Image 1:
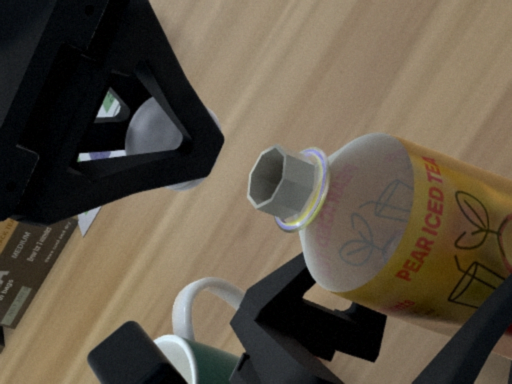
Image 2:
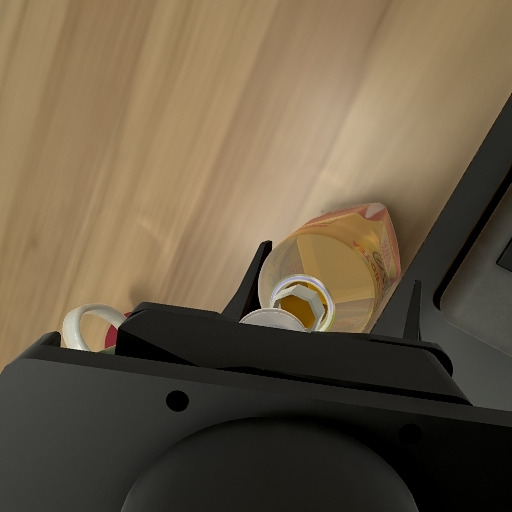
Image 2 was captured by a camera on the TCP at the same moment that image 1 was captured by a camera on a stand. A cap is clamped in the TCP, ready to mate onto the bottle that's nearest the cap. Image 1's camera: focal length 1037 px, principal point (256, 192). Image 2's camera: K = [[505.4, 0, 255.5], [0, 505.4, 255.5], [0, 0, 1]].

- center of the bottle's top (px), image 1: (266, 176)
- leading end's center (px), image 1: (187, 148)
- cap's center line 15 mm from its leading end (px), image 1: (156, 134)
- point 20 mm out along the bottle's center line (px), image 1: (218, 157)
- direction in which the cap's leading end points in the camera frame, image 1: [0.62, 0.25, 0.74]
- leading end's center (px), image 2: (270, 344)
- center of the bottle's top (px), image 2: (292, 317)
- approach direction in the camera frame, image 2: [0.34, -0.19, 0.92]
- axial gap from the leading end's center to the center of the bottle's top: 32.2 mm
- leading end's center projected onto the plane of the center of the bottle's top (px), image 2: (292, 318)
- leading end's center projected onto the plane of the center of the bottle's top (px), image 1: (265, 178)
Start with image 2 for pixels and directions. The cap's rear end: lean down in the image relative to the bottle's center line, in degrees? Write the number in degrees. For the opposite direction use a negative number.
0
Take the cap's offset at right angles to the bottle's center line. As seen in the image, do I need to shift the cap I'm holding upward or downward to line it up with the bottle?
upward
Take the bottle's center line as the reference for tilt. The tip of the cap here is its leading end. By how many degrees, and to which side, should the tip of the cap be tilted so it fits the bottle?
18° to the right
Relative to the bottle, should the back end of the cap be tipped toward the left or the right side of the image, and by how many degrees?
Toward the left side, 18 degrees
